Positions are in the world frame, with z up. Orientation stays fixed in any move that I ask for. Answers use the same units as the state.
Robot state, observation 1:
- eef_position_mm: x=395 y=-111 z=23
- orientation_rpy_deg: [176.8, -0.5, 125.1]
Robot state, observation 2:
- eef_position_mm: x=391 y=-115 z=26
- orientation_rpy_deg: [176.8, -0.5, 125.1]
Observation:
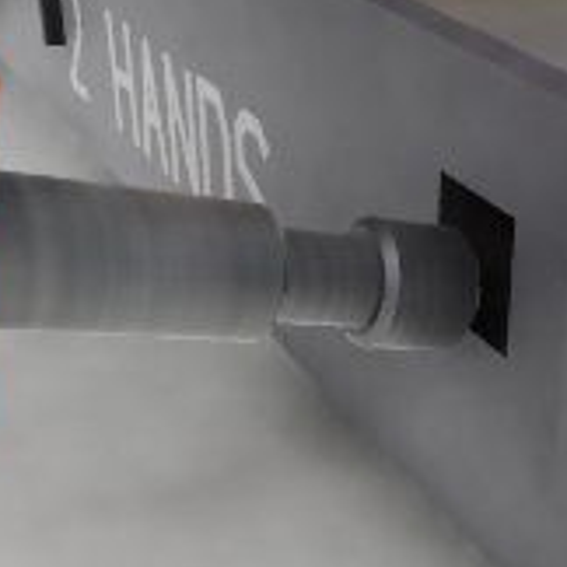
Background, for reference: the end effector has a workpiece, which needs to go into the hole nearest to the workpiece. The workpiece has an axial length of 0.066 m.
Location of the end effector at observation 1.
x=395 y=-111 z=23
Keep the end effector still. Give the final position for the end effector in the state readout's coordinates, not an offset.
x=391 y=-115 z=26
